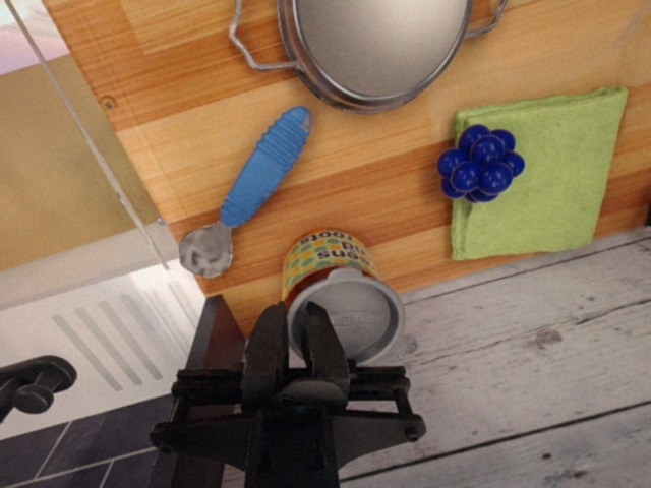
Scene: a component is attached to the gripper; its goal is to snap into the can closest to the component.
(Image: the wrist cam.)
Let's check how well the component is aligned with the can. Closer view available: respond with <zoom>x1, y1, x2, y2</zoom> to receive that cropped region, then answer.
<zoom>270, 220, 470, 420</zoom>
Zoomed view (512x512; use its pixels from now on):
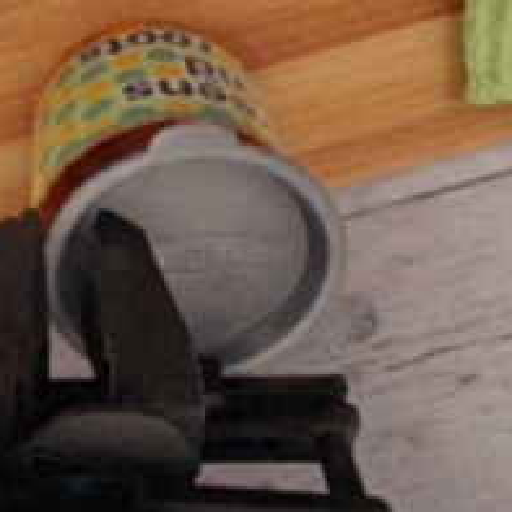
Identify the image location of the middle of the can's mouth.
(170, 236)
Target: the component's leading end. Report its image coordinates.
(190, 254)
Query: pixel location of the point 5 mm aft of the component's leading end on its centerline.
(193, 269)
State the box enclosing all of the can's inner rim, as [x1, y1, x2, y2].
[36, 121, 299, 335]
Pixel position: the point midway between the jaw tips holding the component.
(64, 257)
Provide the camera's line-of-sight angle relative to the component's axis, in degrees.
40
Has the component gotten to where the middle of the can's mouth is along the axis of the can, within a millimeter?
No
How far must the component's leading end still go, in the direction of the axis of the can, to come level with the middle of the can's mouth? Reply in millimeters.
9 mm
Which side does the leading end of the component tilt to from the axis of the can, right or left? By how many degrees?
0°
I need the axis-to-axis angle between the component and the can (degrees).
1
